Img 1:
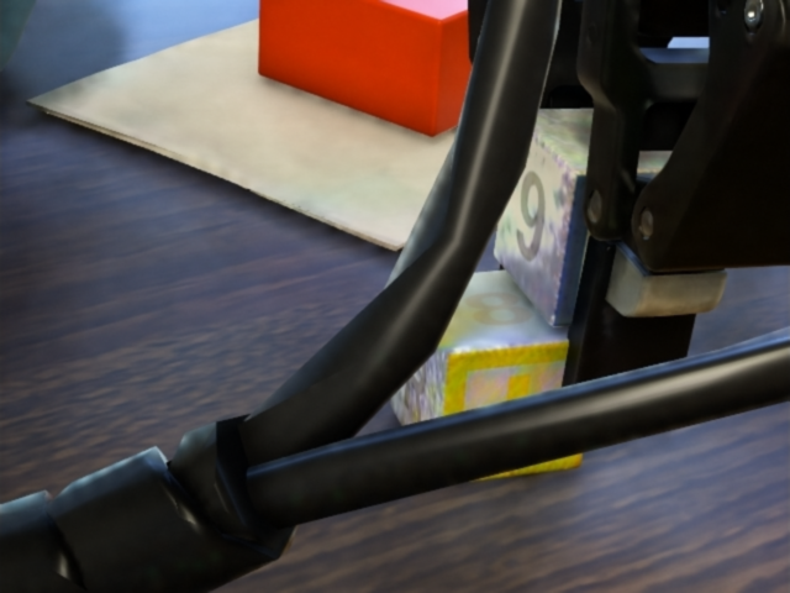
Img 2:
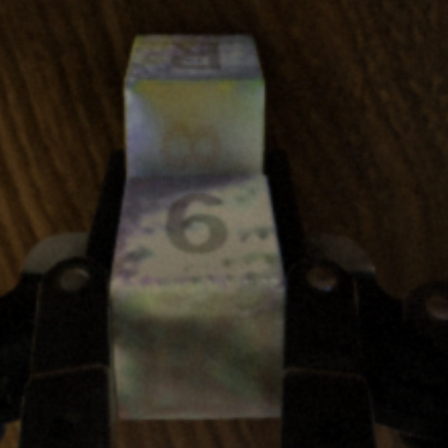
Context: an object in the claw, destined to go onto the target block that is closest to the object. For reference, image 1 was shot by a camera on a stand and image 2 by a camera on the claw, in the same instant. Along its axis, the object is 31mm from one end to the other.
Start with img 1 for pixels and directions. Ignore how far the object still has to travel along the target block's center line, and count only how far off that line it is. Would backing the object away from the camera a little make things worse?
Yes
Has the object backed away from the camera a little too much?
Yes
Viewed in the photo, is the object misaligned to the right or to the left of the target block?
Right
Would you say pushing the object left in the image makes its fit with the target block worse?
No
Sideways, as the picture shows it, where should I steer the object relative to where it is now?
Further left
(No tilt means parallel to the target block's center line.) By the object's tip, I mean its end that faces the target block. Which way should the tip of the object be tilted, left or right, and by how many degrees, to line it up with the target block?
Right, 3 degrees
